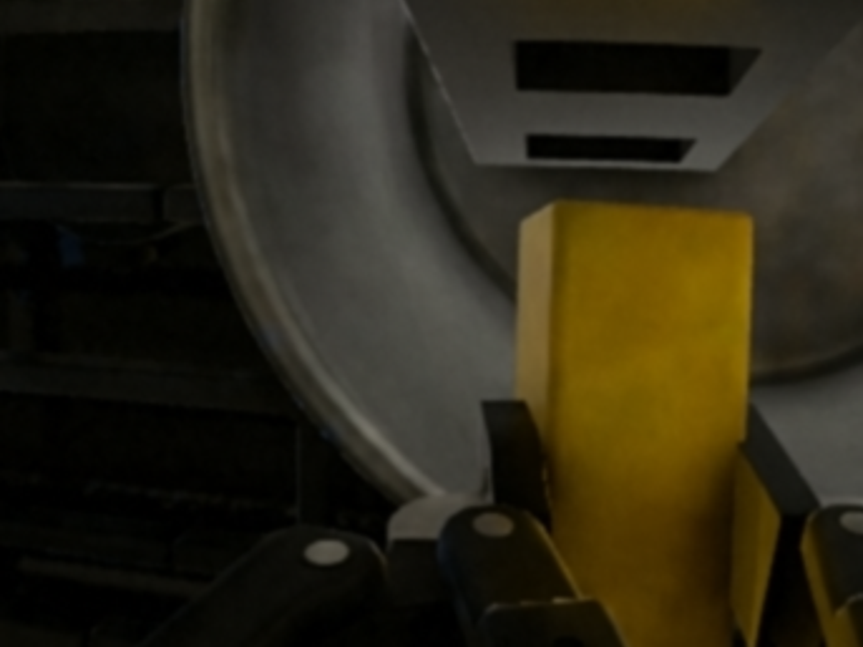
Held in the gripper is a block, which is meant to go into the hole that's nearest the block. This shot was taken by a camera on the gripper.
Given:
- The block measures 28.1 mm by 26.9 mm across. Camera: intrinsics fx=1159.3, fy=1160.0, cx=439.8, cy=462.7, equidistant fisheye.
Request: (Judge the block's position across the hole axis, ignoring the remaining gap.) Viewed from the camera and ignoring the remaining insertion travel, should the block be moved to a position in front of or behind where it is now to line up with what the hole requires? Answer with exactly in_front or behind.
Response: in_front
